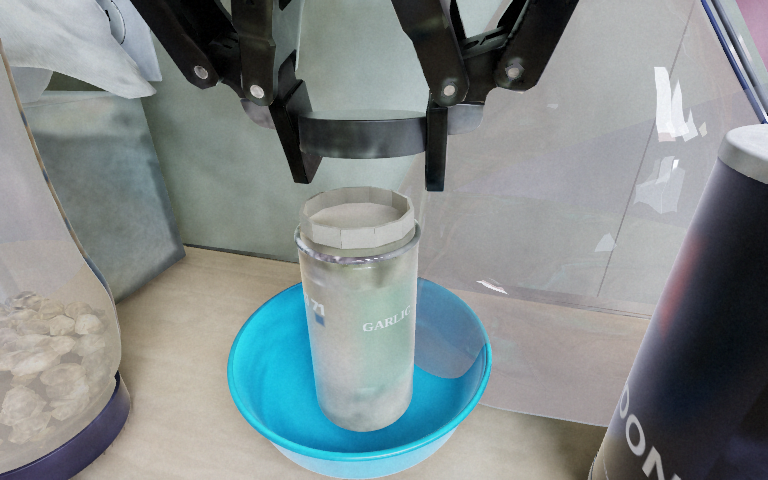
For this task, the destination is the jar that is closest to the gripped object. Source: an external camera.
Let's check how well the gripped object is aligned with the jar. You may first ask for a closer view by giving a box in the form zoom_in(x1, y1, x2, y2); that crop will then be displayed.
zoom_in(230, 30, 490, 290)
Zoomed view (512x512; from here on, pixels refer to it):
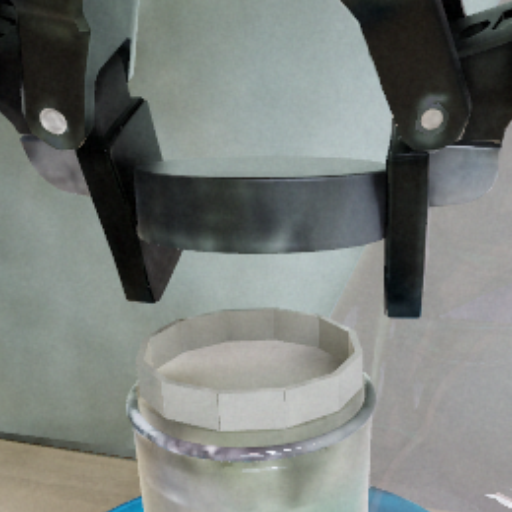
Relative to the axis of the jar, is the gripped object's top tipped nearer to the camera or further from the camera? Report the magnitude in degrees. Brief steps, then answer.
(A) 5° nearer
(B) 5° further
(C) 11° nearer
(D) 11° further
Lower end at (265, 230)
10 mm back along its center line: (264, 177)
If it were straight, that would be at (263, 178)
The difference has a component of 0.7 px further from the camera
At about 0.93 px/mm, that's 0.7 / 0.93 = 0.8 mm
Its top leans asin(0.8 / 10) = 5° that way, so its lower end points nearer to the camera
=> B
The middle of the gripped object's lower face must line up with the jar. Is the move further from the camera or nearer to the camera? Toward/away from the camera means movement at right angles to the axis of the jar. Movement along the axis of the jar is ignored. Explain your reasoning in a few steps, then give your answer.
Lower end at (265, 230), jar at (250, 344)
Gap along the axis ≈ 18.9 mm
Pushed straight on, it lands at (268, 319)
Its miss has a component of 24.5 px further from the camera
Scale that way ≈ 1.79 px/mm
Offset = 24.5 / 1.79 = 13.7 mm
=> Nearer
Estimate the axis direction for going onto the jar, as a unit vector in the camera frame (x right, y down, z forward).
[0.01, 0.89, 0.46]
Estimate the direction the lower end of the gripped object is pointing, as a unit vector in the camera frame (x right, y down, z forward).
[0.00, 0.92, 0.39]
